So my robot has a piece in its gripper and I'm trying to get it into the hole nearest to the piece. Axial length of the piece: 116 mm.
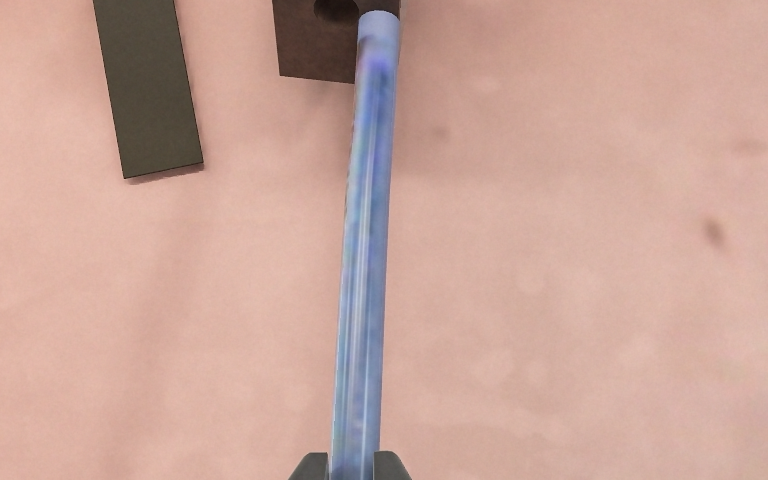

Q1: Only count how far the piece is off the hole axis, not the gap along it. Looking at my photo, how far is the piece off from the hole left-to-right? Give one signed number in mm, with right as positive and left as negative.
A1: +8.1 mm

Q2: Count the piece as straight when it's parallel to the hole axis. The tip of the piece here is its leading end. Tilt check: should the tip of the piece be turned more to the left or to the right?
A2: right

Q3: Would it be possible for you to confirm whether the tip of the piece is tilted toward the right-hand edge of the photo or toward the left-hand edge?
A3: It is tilted toward the left-hand edge.

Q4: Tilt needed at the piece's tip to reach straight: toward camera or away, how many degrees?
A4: Away, 13°
